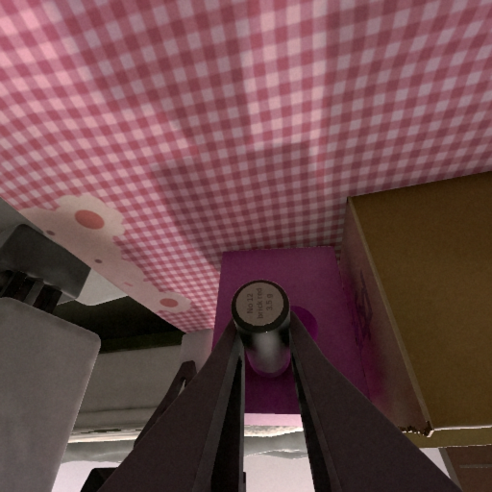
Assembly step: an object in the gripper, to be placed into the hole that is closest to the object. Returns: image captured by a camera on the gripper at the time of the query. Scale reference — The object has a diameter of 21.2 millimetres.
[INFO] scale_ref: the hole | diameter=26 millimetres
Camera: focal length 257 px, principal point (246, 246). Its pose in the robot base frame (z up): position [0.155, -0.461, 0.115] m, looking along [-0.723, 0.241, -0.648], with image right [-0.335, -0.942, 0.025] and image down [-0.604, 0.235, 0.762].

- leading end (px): (269, 354)
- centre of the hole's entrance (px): (293, 327)
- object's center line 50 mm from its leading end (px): (260, 307)
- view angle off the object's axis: 19°
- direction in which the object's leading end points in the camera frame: [0.13, 0.66, 0.74]
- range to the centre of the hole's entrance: 14.9 cm
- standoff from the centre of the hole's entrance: 1.9 mm
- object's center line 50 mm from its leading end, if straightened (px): (262, 310)
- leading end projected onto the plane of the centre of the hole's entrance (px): (269, 356)
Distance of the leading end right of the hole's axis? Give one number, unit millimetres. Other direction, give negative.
-13.1
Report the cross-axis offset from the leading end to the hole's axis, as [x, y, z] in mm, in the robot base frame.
[-3.2, -14.1, -14.1]
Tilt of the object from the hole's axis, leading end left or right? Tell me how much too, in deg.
right, 1°
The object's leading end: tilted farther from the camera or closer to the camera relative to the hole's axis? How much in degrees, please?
closer, 1°
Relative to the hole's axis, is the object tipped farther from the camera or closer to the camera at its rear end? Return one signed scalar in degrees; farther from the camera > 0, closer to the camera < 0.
1
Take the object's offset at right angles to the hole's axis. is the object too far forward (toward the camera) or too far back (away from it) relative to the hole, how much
too far forward, 15.4 mm
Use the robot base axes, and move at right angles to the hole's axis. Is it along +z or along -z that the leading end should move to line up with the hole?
-z
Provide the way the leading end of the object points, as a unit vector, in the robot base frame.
[-0.98, 0.21, 0.03]
